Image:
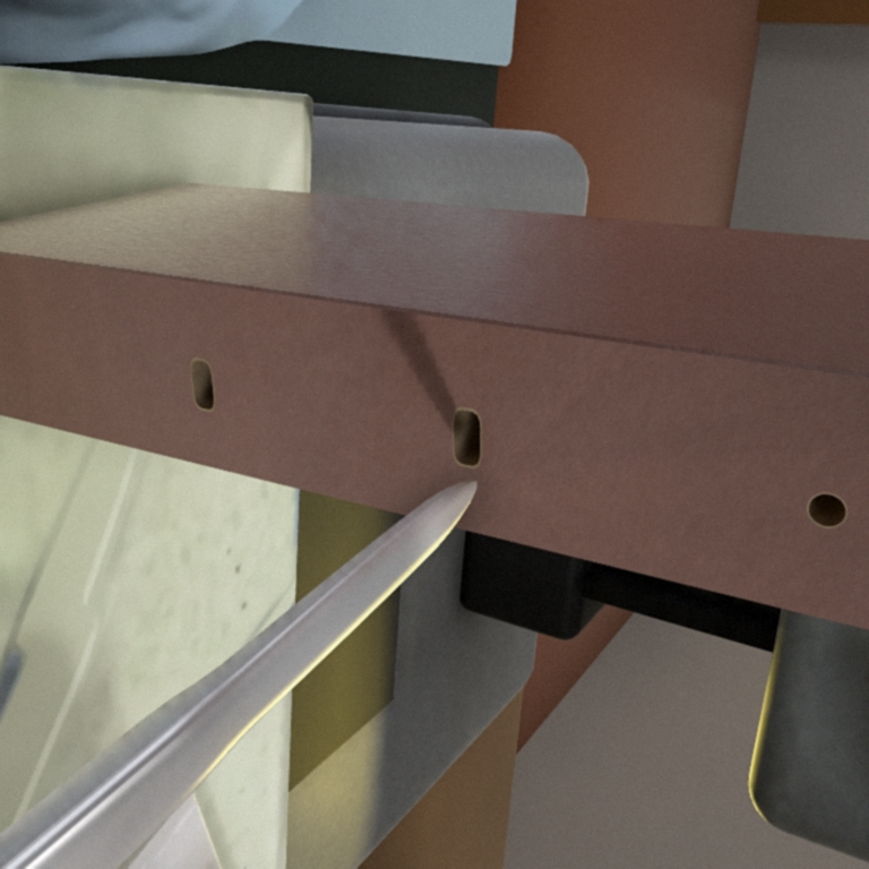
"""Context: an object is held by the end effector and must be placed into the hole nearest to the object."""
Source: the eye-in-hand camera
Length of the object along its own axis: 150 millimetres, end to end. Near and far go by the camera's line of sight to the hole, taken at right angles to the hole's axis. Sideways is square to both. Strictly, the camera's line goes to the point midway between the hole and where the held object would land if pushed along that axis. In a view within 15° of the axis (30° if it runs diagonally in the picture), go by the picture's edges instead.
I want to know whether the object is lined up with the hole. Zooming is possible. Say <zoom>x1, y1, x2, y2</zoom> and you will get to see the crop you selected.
<zoom>350, 360, 590, 600</zoom>
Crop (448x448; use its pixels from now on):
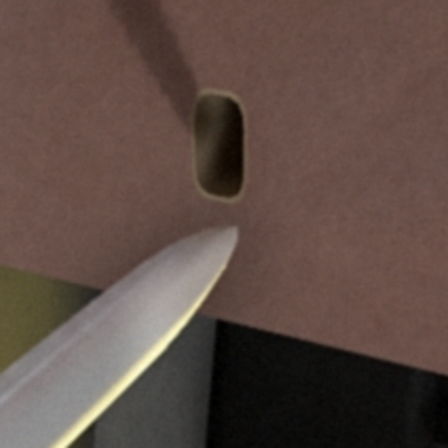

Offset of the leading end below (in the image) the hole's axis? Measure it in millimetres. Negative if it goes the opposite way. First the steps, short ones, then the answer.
Leading end at (235, 233), hole at (219, 146)
Gap along the axis ≈ 2.5 mm
Pushed straight in, it lands at (254, 217)
Its miss has a component of 77.8 px down in the image
Scale that way ≈ 16.86 px/mm
Offset = 77.8 / 16.86 = 4.6 mm
Final answer: 4.6

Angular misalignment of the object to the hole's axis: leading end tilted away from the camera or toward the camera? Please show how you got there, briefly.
Leading end at (235, 233)
20 mm back along its center line: (86, 365)
If it were straight, that would be at (54, 385)
The difference has a component of 36.0 px toward the camera
At about 14.89 px/mm, that's 36.0 / 14.89 = 2.4 mm
Its rear end leans asin(2.4 / 20) = 7° that way, so its leading end points away from the camera
Final answer: away

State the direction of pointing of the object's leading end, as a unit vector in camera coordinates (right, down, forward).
[0.40, -0.28, 0.87]
